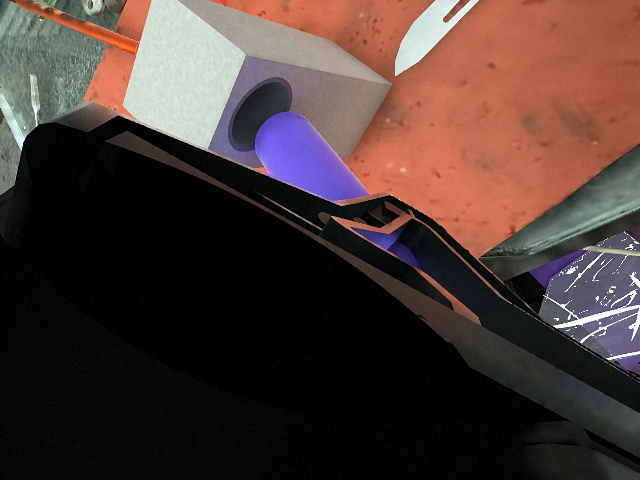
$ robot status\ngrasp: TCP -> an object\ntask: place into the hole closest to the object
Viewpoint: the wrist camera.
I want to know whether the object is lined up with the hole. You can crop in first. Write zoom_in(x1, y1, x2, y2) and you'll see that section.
zoom_in(180, 0, 380, 200)
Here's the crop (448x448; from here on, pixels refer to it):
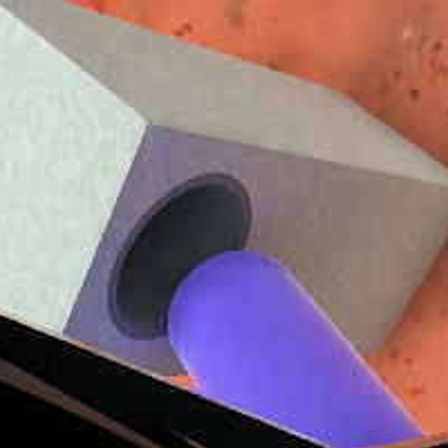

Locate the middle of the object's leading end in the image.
(230, 310)

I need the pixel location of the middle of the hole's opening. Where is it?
(182, 260)

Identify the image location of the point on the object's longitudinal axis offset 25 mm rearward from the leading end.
(310, 420)

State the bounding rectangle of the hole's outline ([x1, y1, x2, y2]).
[117, 183, 243, 330]

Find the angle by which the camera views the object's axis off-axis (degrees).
37.1°

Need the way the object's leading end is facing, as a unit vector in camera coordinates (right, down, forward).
[-0.42, -0.65, 0.64]

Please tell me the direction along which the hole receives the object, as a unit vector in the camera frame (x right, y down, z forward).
[-0.71, -0.64, 0.29]

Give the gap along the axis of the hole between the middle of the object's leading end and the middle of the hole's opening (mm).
3.3 mm

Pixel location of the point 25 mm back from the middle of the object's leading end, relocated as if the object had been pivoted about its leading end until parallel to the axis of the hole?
(369, 427)

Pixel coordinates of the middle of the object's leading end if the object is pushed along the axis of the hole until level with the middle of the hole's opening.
(212, 295)

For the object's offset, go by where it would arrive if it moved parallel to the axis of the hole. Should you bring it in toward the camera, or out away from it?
In toward the camera

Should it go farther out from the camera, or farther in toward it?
Farther in toward the camera, 10.7 mm.

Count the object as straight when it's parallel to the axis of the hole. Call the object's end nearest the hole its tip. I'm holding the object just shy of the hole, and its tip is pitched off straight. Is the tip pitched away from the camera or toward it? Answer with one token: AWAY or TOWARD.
AWAY

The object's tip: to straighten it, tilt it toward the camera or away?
Toward, by 24.6°.
